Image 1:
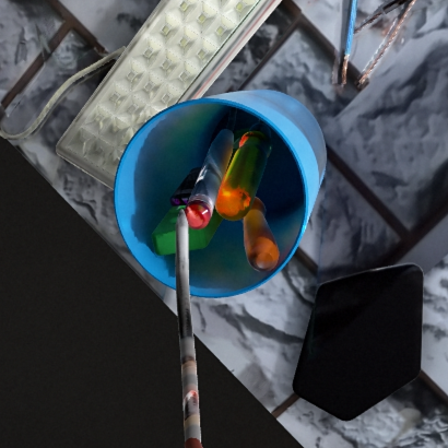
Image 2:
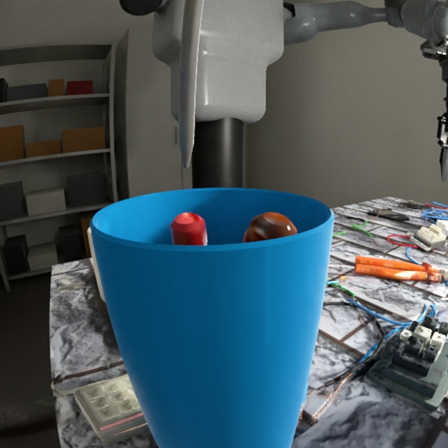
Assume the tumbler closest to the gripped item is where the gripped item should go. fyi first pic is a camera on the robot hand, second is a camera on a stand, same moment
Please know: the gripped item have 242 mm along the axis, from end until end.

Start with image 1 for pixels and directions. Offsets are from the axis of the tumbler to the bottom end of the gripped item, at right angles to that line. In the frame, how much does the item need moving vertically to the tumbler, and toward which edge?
1.8 mm, toward the top edge
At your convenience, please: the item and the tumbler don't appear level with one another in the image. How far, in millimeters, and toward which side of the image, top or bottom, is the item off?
Toward the bottom, 1.8 mm
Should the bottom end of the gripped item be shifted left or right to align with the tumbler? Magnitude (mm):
right, 8.5 mm
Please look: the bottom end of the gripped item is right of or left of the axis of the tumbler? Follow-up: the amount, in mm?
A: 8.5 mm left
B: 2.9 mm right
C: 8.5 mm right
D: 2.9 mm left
A
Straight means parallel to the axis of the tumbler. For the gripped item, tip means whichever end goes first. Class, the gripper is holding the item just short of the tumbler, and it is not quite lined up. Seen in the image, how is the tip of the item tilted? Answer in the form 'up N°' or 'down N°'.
up 21°
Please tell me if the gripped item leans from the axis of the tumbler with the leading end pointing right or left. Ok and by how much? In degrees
left, 16°
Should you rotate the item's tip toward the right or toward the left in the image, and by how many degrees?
Toward the right, 16°
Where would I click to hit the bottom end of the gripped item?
[181, 211]
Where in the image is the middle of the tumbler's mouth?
[208, 202]
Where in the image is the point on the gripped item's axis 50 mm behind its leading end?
[190, 280]
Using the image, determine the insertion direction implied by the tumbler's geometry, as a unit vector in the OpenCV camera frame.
[0.21, -0.34, 0.92]
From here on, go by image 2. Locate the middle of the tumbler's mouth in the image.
[211, 206]
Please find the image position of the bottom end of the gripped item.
[185, 167]
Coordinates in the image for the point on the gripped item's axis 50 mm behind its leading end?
[207, 16]
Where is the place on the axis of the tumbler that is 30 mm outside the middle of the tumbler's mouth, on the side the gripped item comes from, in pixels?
[210, 119]
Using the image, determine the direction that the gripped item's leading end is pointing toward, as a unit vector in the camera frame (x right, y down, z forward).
[-0.21, 0.75, 0.63]
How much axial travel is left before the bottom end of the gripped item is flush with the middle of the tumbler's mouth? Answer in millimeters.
14.0 mm
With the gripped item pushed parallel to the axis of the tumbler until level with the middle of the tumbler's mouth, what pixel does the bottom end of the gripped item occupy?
[186, 206]
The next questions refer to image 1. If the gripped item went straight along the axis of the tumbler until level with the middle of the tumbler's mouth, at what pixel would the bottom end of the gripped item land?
[188, 205]
